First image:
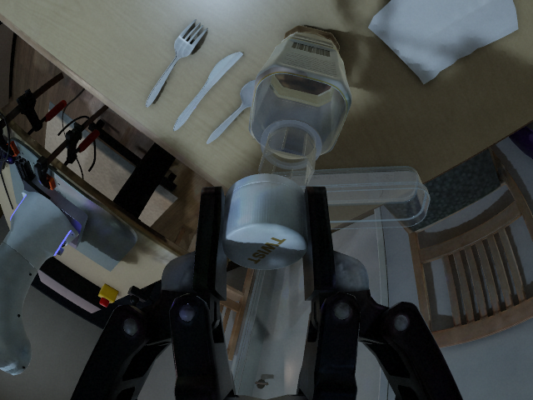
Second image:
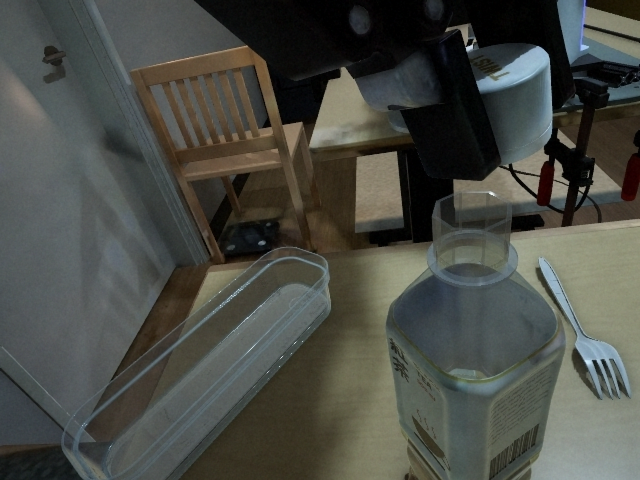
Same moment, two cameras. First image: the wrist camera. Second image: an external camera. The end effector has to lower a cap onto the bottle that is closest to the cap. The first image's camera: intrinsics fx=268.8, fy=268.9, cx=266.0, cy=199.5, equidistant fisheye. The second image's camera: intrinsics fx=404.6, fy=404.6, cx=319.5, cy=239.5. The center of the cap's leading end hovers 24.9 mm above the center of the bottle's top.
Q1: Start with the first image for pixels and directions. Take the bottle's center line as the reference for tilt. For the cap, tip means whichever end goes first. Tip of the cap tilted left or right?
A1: Left

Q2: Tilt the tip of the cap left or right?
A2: Right

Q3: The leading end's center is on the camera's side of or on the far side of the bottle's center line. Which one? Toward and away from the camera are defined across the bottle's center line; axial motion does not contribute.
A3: camera's side

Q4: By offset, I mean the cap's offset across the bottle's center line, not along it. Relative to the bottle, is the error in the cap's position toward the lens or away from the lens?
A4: Toward the lens

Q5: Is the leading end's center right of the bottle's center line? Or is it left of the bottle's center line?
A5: left

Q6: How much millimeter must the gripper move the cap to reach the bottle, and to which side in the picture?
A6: 5.5 mm to the right
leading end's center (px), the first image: (264, 203)
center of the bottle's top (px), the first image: (285, 171)
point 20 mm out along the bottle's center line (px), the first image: (279, 202)
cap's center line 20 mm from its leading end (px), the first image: (264, 247)
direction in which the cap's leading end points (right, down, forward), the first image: [0.01, -0.73, 0.68]
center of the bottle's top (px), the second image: (471, 209)
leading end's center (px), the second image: (492, 135)
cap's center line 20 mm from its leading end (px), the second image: (488, 72)
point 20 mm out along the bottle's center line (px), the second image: (472, 155)
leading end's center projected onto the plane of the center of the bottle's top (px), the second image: (489, 205)
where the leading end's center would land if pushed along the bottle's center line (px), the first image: (275, 164)

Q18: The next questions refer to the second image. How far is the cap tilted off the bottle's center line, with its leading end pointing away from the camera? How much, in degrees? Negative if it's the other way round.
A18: 8.2

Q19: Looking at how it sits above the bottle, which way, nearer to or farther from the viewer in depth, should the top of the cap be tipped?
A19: Away from the viewer

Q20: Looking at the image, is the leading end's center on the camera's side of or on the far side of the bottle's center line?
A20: far side

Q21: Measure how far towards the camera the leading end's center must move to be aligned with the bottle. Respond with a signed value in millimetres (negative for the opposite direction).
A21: 2.3

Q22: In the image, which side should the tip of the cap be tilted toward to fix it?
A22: Left

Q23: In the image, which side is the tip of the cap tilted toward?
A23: Right
